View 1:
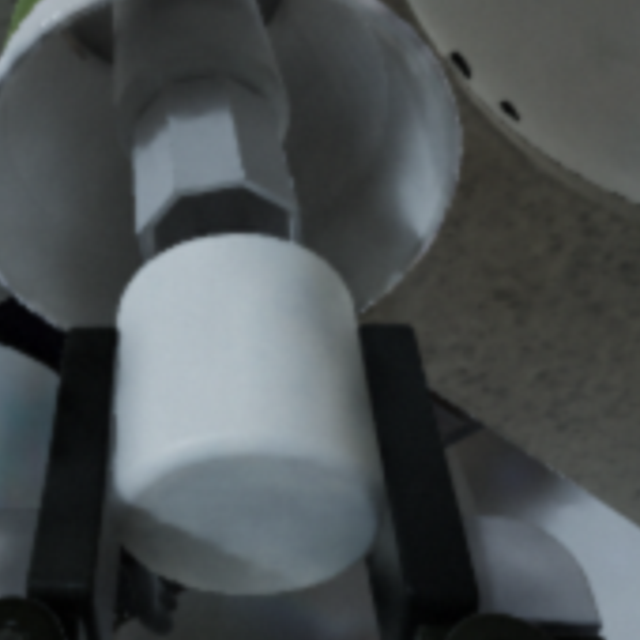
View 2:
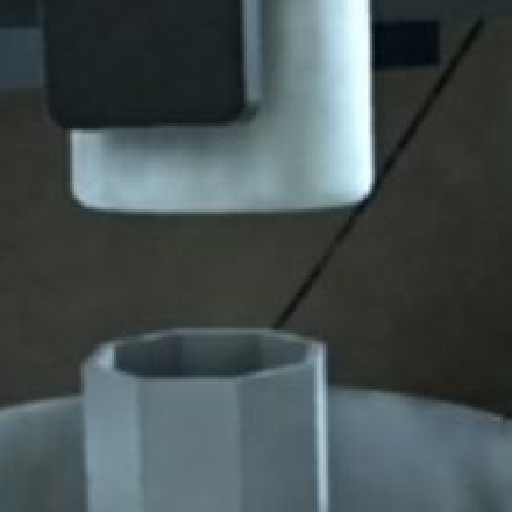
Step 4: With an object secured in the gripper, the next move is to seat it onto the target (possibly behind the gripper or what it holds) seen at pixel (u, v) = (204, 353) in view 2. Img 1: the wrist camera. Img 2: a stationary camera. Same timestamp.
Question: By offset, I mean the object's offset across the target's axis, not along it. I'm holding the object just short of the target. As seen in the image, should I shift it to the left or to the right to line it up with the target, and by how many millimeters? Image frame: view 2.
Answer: To the left, 2.8 mm

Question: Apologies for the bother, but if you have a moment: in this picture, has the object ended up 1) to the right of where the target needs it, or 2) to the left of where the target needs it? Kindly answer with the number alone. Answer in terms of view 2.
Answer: 1

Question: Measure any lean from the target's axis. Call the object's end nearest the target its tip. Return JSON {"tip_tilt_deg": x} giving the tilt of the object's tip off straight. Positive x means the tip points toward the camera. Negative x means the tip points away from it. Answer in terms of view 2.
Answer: {"tip_tilt_deg": 4}
